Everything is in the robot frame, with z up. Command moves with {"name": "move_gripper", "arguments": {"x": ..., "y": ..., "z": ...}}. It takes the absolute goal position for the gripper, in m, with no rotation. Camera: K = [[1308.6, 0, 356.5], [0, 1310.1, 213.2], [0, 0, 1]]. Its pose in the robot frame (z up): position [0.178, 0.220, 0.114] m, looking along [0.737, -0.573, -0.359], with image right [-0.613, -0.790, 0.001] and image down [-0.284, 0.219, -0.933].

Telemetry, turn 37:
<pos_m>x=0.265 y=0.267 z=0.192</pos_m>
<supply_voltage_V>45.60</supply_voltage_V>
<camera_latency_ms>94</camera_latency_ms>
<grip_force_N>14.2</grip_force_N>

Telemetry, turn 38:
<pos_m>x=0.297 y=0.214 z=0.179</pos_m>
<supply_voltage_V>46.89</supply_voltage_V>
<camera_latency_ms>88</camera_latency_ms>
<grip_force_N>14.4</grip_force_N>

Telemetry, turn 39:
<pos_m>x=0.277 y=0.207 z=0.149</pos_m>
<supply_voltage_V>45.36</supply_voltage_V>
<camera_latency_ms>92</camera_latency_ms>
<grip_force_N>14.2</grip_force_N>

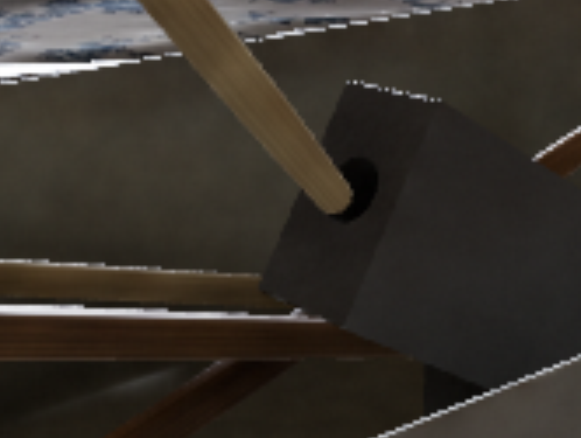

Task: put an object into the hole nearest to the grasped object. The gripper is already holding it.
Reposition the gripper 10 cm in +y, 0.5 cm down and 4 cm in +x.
{"name": "move_gripper", "arguments": {"x": 0.317, "y": 0.307, "z": 0.144}}
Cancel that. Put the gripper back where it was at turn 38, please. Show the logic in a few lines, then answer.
Now at x=0.277 y=0.207 z=0.149
Move by x=0.020 y=0.007 z=0.030
x: 0.277 + 0.020 = 0.297
y: 0.207 + 0.007 = 0.214
z: 0.149 + 0.030 = 0.179
=> {"name": "move_gripper", "arguments": {"x": 0.297, "y": 0.214, "z": 0.179}}
